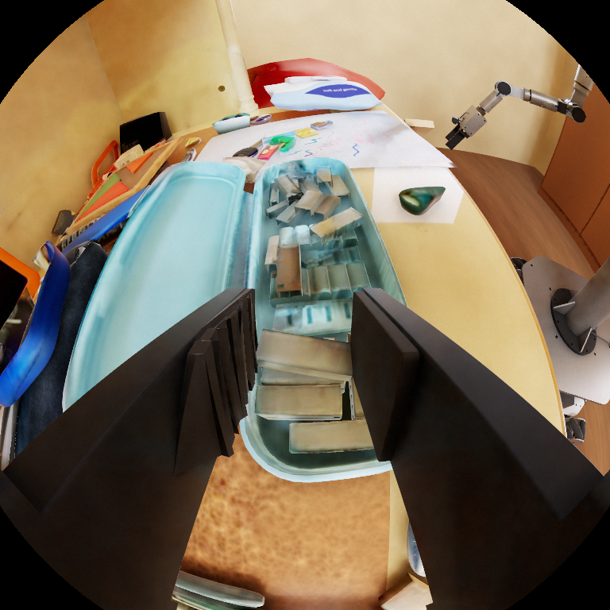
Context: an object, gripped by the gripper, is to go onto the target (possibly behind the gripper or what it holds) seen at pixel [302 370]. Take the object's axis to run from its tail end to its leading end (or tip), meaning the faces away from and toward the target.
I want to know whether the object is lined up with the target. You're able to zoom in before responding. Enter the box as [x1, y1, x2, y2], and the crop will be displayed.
[230, 260, 400, 430]
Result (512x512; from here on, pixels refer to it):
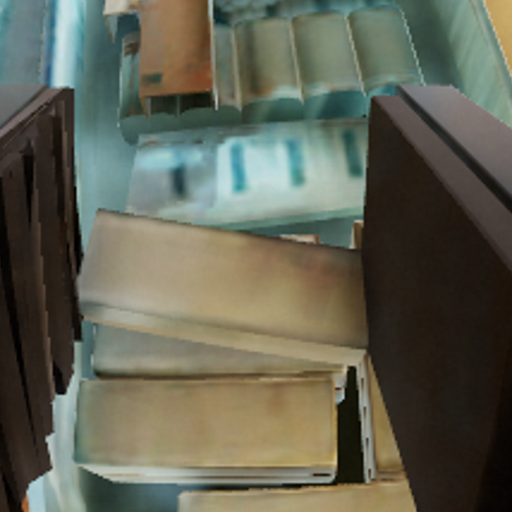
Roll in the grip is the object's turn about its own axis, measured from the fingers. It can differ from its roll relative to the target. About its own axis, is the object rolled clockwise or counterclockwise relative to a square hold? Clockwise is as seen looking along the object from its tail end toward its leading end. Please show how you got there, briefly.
Across its leading end, its midline runs from (92, 274) to (362, 319)
Square in the fingers, that would run from (88, 296) to (363, 297)
So it's rolled about 10° clockwise
=> Clockwise
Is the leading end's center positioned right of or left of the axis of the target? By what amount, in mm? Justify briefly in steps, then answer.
Leading end at (226, 298), target at (216, 332)
Gap along the axis ≈ 8.0 mm
Pushed straight on, it lands at (233, 319)
Its miss has a component of 20.3 px right
Scale that way ≈ 7.78 px/mm
Offset = 20.3 / 7.78 = 2.6 mm
=> Right, 2.6 mm
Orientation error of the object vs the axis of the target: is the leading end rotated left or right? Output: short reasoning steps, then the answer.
Leading end at (226, 298)
10 mm back along its center line: (226, 264)
If it were straight, that would be at (215, 266)
The difference has a component of 11.3 px right
At about 9.31 px/mm, that's 11.3 / 9.31 = 1.2 mm
Its tail end leans asin(1.2 / 10) = 7° that way, so its leading end points left
=> Left
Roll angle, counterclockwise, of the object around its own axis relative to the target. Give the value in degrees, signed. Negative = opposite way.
-9
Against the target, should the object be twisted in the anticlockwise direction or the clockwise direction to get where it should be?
anticlockwise
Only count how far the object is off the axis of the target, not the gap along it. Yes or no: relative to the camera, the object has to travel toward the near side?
Yes
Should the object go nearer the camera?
Yes
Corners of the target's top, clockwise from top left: (95, 292), (344, 285), (349, 372), (88, 375)
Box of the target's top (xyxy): [88, 285, 349, 375]
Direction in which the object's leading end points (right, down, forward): [0.00, 0.56, 0.83]
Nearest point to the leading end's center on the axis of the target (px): (208, 312)
